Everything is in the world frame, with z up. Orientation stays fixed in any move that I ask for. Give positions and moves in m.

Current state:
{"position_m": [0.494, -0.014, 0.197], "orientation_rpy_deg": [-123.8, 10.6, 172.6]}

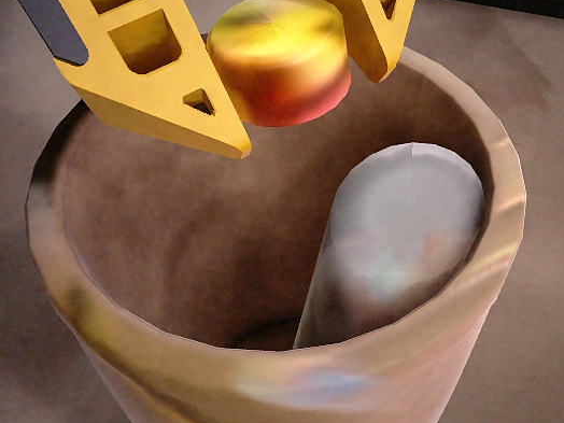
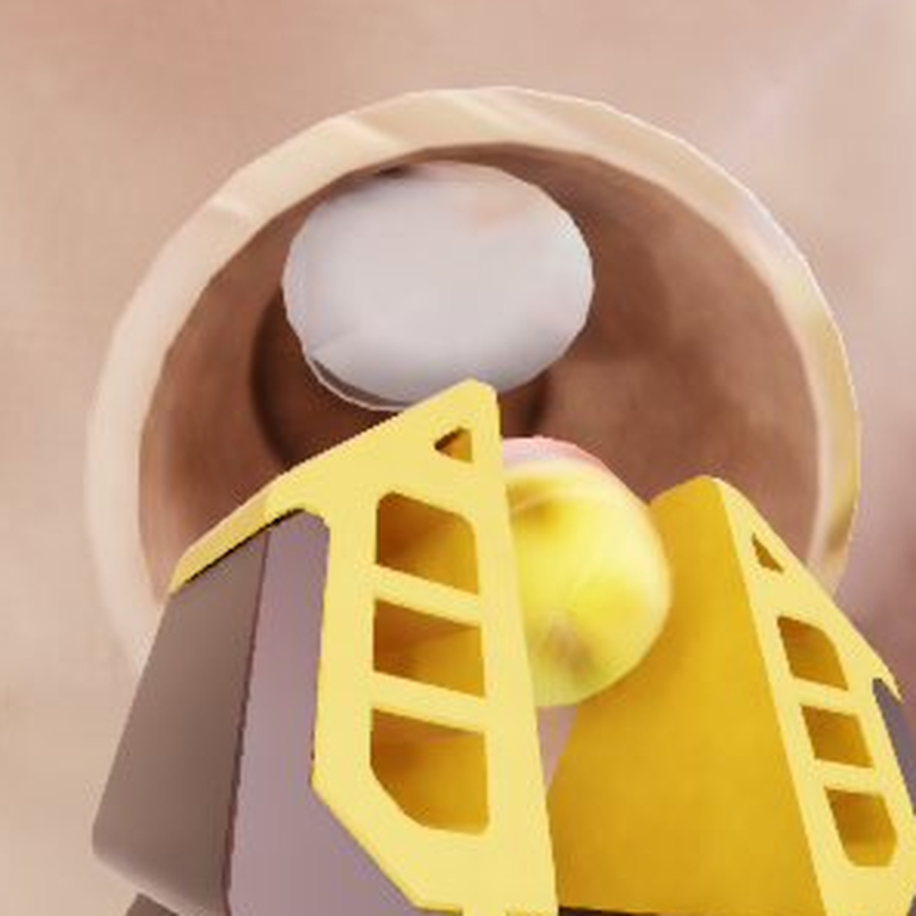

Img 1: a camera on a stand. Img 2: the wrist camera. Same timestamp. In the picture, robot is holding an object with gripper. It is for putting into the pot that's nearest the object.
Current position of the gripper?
[0.494, -0.014, 0.197]

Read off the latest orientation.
[-123.8, 10.6, 172.6]

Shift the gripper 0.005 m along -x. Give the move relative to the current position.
[-0.005, 0.000, 0.000]
